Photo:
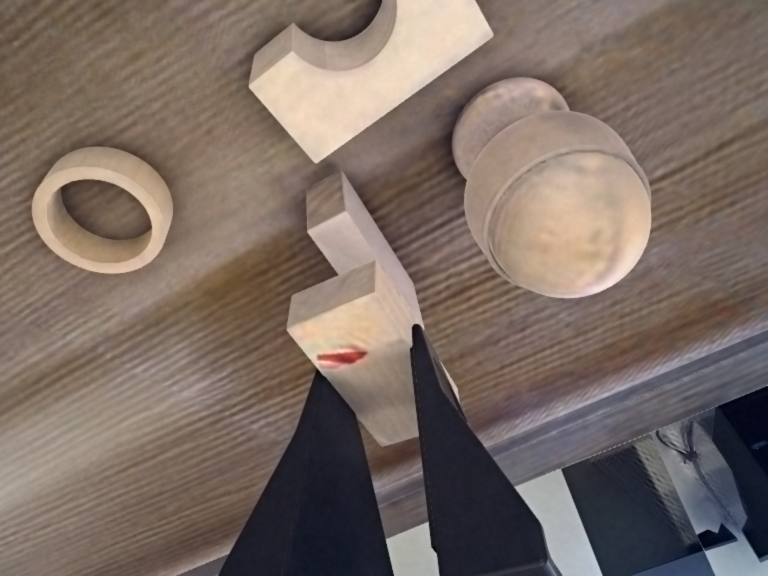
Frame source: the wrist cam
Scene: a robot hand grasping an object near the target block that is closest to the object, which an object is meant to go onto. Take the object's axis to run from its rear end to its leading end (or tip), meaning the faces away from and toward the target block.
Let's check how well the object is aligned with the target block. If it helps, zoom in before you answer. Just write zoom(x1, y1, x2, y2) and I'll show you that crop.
zoom(210, 170, 520, 480)
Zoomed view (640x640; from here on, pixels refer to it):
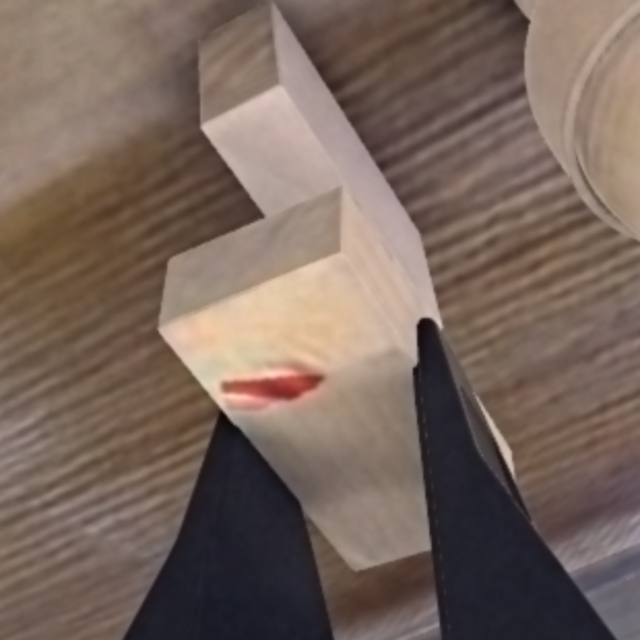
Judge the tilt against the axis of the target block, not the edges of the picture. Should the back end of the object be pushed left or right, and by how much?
Right, 6°
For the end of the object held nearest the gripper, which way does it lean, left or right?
left
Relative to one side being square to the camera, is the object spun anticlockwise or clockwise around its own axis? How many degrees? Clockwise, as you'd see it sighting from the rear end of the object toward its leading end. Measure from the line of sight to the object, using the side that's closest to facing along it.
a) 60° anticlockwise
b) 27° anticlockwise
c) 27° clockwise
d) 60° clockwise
b
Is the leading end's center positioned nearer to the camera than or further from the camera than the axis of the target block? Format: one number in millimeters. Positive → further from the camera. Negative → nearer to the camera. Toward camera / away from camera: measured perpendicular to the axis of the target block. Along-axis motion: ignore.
1.8
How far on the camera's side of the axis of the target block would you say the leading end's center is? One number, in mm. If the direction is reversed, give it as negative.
-1.8
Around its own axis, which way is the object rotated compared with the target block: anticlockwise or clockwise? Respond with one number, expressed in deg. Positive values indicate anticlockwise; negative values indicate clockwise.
-1
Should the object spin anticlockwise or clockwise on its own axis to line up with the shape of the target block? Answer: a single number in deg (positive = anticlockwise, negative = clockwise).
1
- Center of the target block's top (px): [331, 237]
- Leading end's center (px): [348, 359]
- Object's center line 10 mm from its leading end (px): [348, 408]
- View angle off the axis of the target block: 38°
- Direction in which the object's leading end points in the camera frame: [0.00, -0.64, 0.77]
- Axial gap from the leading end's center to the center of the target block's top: 28.0 mm
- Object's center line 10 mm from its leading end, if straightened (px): [355, 406]
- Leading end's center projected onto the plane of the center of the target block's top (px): [332, 245]
